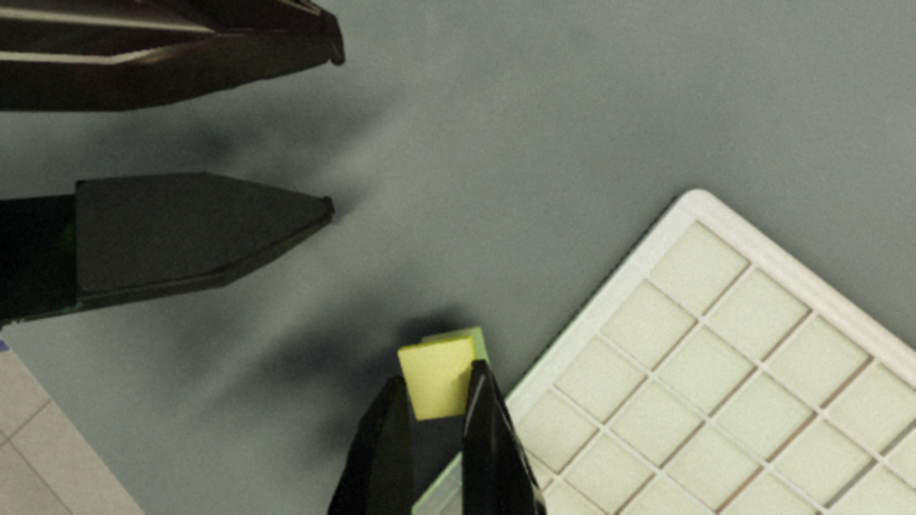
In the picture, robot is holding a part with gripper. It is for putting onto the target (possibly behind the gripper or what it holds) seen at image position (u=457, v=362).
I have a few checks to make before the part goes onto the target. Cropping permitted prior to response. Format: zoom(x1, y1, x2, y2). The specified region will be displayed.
zoom(340, 280, 520, 460)
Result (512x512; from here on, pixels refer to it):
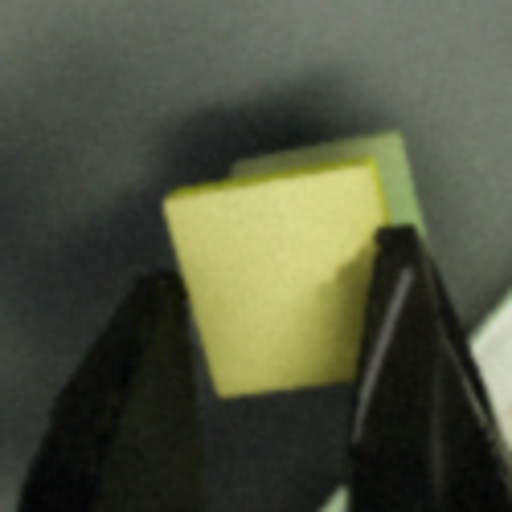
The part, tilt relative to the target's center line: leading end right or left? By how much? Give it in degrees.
5° right
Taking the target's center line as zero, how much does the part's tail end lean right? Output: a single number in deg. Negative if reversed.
-5
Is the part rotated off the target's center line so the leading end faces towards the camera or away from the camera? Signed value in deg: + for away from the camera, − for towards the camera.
-6
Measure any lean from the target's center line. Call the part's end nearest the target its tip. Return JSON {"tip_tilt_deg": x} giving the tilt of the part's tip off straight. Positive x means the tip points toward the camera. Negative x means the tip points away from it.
{"tip_tilt_deg": 6}
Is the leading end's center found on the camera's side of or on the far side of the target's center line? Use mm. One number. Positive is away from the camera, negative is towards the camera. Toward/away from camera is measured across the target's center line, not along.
-5.9
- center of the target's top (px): [333, 233]
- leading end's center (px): [296, 273]
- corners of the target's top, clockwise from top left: [227, 167], [399, 131], [440, 300], [269, 333]
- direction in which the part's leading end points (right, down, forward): [0.20, -0.16, 0.97]
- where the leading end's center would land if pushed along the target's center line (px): [323, 191]
